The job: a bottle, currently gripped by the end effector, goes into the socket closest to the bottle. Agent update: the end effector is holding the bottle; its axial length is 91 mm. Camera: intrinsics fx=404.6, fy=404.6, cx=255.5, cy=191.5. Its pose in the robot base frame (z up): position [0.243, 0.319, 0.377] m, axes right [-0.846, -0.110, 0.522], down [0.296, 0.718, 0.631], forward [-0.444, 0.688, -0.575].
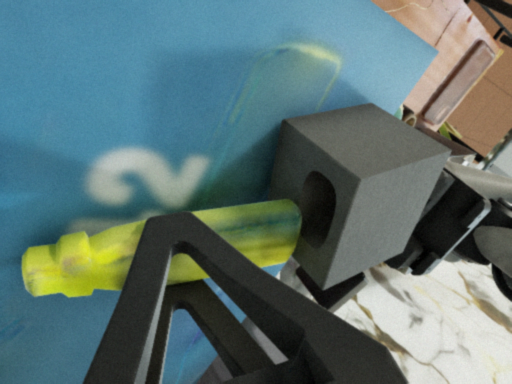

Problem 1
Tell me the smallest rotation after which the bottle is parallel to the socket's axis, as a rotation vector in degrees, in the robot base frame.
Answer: [-1, -11, 1]
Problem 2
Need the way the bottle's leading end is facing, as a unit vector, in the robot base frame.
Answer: [-0.98, 0.09, 0.19]
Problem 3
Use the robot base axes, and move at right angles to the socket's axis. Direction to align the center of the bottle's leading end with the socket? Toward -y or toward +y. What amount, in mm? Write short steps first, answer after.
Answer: Move toward the bottom of the picture ≈ -3.8 mm, along [0.04, 0.56, 0.83]
Move away from the viewer ≈ -15.3 mm, along [0.06, 0.82, -0.56]
y: -3.8 × 0.56 + -15.3 × 0.82 = -14.7 mm
Answer: -y, 14.7 mm
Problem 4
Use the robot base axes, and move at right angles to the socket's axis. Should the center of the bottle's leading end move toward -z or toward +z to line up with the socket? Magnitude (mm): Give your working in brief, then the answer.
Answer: Move toward the bottom of the picture ≈ -3.8 mm, along [0.04, 0.56, 0.83]
Move away from the viewer ≈ -15.3 mm, along [0.06, 0.82, -0.56]
z: -3.8 × 0.83 + -15.3 × -0.56 = 5.4 mm
Answer: +z, 5.4 mm
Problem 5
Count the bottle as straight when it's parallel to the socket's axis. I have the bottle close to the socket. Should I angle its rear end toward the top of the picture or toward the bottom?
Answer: Bottom
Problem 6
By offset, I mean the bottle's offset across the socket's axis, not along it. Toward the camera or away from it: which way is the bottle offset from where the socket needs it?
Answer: Away
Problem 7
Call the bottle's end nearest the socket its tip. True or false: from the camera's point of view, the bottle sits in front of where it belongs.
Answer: False
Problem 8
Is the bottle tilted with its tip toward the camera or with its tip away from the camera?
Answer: It's tilted 5° with its tip toward the camera.
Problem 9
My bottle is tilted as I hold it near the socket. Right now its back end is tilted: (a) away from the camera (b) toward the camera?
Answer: a
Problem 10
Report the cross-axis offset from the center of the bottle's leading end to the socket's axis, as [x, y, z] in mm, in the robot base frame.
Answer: [-1.1, -14.8, 5.4]
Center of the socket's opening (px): (315, 211)
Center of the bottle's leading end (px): (292, 230)
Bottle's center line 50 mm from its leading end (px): (162, 251)
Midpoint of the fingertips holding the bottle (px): (169, 244)
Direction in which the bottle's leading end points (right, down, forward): [0.92, -0.11, 0.38]
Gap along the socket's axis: 2.0 mm
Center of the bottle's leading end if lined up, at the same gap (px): (310, 212)
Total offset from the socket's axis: 15.8 mm
